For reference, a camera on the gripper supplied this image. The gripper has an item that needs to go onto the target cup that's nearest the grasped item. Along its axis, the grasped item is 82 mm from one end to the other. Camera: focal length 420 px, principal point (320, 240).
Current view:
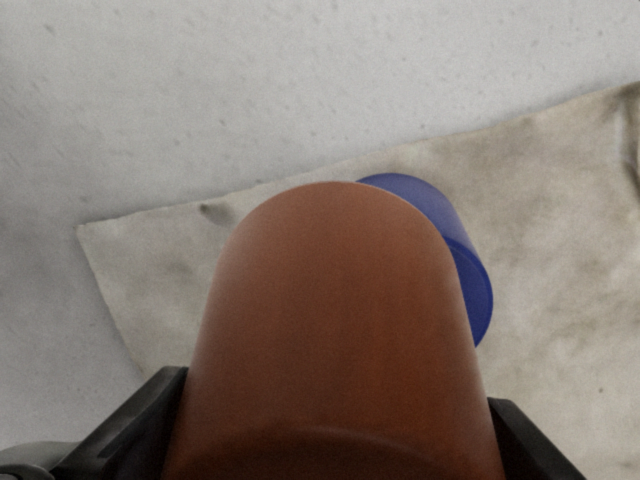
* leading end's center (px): (334, 298)
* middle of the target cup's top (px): (415, 310)
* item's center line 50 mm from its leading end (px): (332, 410)
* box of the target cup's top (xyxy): [337, 236, 493, 376]
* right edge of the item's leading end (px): (455, 273)
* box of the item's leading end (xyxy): [215, 179, 456, 395]
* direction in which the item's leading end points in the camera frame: [0.04, -0.35, 0.94]
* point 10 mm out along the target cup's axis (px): (420, 323)
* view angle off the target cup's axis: 26°
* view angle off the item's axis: 28°
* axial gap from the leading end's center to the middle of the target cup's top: 6.2 mm
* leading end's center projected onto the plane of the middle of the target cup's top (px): (334, 291)
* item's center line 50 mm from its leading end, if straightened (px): (333, 389)
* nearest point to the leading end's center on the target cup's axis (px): (418, 318)
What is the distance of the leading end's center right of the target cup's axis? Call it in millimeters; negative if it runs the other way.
-25.1
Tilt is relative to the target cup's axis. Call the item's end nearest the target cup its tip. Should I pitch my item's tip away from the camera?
Yes.
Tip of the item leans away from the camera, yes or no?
No
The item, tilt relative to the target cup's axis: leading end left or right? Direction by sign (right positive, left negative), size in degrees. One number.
1
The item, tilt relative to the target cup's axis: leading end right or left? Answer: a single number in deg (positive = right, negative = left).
1
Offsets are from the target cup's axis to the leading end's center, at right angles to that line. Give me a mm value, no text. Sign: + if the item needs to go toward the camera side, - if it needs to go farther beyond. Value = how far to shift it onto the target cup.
-12.8
